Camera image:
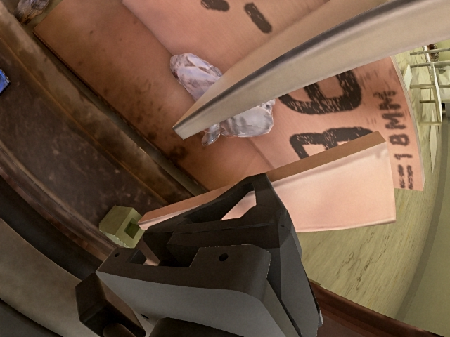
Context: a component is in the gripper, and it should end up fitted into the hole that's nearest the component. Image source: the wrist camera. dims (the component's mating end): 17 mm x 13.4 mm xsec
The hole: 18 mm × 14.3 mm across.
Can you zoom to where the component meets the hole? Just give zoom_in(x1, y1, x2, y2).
zoom_in(90, 160, 190, 260)
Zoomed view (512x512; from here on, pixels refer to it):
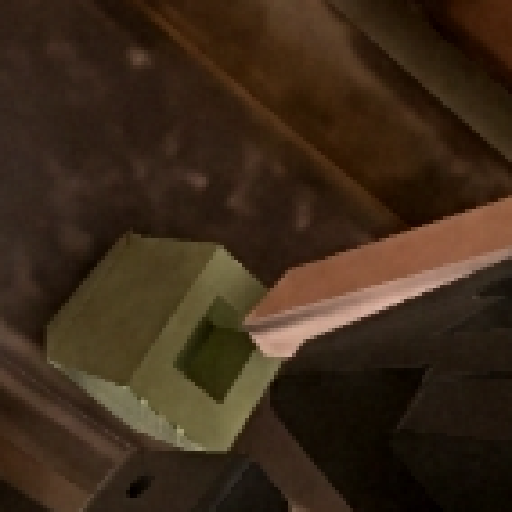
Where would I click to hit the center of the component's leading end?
(277, 312)
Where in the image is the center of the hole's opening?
(218, 349)
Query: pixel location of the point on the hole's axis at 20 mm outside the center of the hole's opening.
(270, 361)
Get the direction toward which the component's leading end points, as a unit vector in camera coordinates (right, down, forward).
[-0.85, 0.22, 0.48]
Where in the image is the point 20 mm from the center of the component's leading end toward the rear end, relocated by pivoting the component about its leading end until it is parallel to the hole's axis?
(334, 320)
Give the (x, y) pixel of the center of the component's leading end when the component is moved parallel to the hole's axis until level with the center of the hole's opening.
(250, 308)
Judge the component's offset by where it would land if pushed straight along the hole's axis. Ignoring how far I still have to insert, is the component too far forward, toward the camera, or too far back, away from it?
It's too far back.
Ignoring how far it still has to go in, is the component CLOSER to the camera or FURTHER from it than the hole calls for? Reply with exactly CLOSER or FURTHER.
FURTHER
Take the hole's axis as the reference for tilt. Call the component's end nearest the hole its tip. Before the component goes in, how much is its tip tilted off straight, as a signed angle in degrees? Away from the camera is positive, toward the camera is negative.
-4°
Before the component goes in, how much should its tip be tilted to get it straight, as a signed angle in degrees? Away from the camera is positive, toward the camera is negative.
+4°
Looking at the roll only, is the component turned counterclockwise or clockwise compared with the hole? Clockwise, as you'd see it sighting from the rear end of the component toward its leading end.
Clockwise
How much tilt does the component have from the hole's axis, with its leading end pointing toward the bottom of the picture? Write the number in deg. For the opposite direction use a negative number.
9
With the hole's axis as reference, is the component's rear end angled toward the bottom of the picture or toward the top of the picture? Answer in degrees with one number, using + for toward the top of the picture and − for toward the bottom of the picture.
9
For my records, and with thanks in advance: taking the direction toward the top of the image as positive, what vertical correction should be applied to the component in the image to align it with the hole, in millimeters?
-9.8 mm
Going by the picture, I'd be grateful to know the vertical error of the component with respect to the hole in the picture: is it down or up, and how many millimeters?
Up, 9.8 mm
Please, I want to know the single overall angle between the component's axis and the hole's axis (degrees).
10
